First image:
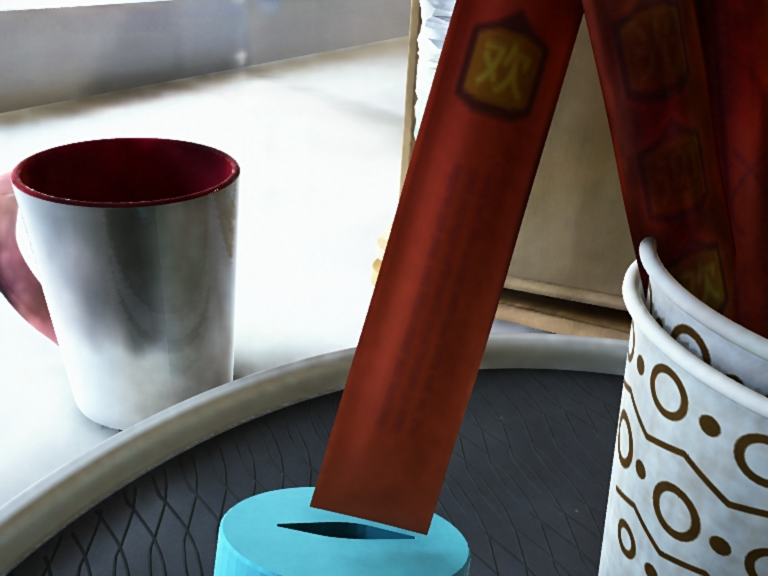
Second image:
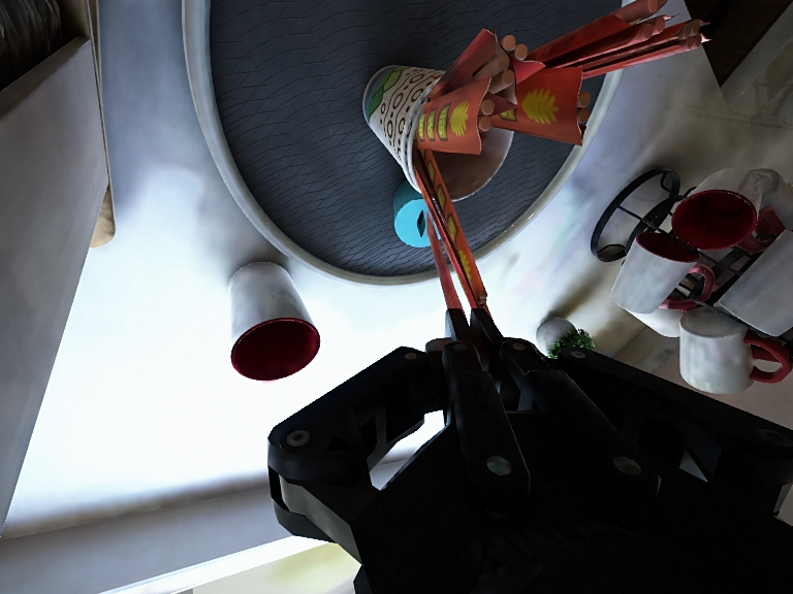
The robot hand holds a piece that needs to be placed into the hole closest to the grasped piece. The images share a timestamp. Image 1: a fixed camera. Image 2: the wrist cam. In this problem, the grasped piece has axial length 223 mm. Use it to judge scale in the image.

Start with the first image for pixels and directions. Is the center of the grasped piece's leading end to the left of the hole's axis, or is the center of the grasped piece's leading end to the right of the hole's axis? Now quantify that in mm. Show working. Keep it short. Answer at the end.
Leading end at (368, 520), hole at (346, 530)
Gap along the axis ≈ 4.6 mm
Pushed straight in, it lands at (366, 542)
Its miss has a component of 20.5 px right
Scale that way ≈ 4.69 px/mm
Offset = 20.5 / 4.69 = 4.4 mm
=> right, 4.4 mm
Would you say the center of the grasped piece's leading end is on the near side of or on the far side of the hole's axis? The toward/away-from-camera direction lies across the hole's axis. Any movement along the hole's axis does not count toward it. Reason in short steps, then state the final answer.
The first image: leading end at (368, 520), hole at (346, 530)
The second image: leading end at (426, 222), hole at (421, 224)
Let g be the gap along the axis, d the offset away from the first image's camera, and s the offset to the right in the first image
s ≈ 4.4 mm
In the first image it looks 2.4 mm out along the axis: 0.93 g + 0.38 d - 0.01 s = 2.4
In the second image it looks 5.8 mm across the axis (right is positive): -0.97 d + 0.24 s = 5.8
Solving: g = 4.6 mm, d = -4.9 mm
=> near side
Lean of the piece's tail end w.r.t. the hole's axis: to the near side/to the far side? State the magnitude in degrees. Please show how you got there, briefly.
If it were straight, the piece would be seen about 69° from end-on
It's seen about 69° from end-on
Its tail end leans 69 - 69 = 0°
=> 0°
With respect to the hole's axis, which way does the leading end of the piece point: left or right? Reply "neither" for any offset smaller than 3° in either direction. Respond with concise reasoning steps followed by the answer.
Leading end at (368, 520)
50 mm back along its center line: (436, 291)
If it were straight, that would be at (399, 284)
The difference has a component of 37.7 px right
At about 4.85 px/mm, that's 37.7 / 4.85 = 7.8 mm
Its tail end leans asin(7.8 / 50) = 9° that way, so its leading end points left
=> left
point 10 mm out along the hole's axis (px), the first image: (352, 485)
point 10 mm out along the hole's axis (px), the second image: (421, 228)
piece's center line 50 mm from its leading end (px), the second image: (432, 239)
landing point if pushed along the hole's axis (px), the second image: (426, 220)
